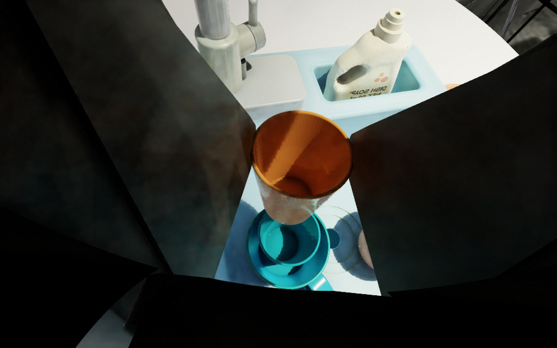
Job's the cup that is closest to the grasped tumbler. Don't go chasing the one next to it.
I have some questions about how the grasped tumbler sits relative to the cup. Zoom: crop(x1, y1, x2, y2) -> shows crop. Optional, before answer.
crop(170, 90, 370, 290)
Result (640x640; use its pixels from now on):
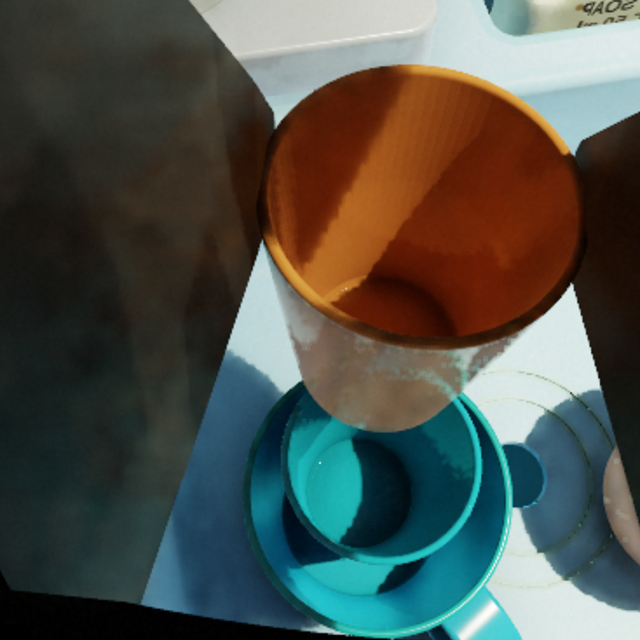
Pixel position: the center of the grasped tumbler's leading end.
(380, 352)
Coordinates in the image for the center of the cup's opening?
(382, 456)
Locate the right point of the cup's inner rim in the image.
(475, 458)
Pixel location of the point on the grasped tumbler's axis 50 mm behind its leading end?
(421, 202)
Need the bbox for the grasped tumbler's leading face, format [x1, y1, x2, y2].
[296, 277, 463, 434]
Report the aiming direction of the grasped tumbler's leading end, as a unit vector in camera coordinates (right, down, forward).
[-0.07, 0.47, 0.88]
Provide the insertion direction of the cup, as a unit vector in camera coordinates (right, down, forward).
[-0.08, 0.40, 0.91]
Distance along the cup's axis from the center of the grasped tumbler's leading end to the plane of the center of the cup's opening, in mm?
Hard to tell when looking along the axis: about 17 to 34 mm. A look from the side would settle it.
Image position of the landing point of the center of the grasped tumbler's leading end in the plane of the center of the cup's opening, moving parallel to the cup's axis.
(366, 386)
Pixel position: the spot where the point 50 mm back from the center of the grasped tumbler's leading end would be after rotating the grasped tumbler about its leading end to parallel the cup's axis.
(430, 226)
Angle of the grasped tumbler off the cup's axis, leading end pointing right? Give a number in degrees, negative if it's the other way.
1
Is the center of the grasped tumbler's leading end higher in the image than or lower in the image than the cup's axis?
higher
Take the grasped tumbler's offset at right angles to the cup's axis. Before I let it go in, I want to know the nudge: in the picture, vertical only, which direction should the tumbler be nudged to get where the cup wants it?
Down
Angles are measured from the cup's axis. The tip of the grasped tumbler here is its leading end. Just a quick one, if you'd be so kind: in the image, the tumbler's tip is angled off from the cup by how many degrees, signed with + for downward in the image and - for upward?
+4°
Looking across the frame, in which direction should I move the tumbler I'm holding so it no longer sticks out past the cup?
To the right.
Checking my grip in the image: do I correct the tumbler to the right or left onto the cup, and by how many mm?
Right, 3.2 mm
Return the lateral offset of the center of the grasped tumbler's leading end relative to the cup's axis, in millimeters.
14.8 mm
